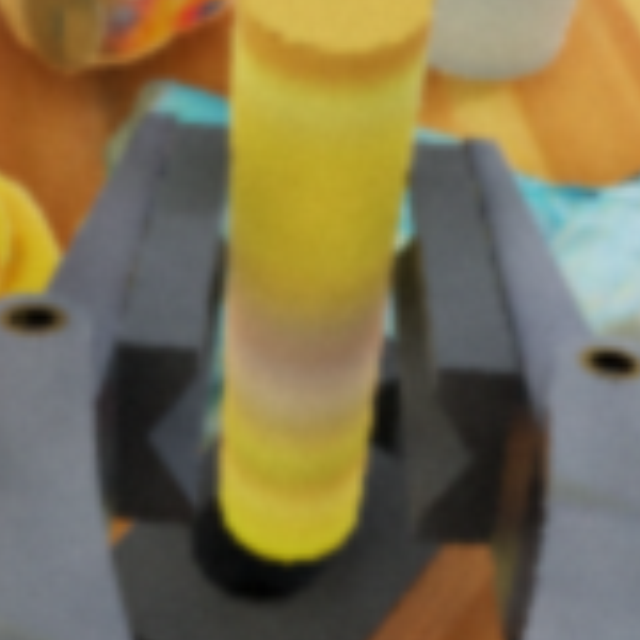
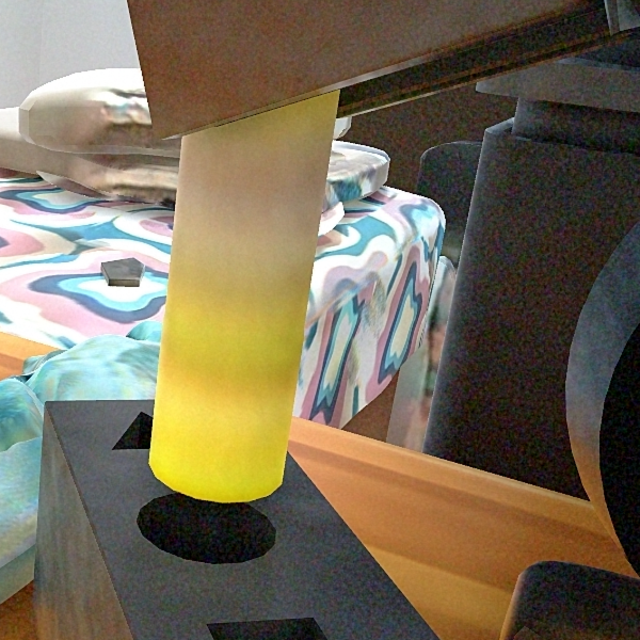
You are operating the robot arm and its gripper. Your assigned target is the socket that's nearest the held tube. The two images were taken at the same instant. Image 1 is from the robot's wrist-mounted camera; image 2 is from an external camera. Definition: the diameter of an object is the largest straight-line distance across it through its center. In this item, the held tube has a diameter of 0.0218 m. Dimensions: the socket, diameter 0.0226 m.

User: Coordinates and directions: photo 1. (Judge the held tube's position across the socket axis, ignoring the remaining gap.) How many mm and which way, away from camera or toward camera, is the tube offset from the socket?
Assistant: 2.9 mm away from the camera.

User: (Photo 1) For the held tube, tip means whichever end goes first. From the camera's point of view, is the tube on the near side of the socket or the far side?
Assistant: The far side.

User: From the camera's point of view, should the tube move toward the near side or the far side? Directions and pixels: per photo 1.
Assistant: Toward the near side.

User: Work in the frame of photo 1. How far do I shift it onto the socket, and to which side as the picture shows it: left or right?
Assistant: 4.1 mm to the left

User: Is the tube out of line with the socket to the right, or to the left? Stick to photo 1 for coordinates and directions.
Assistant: right
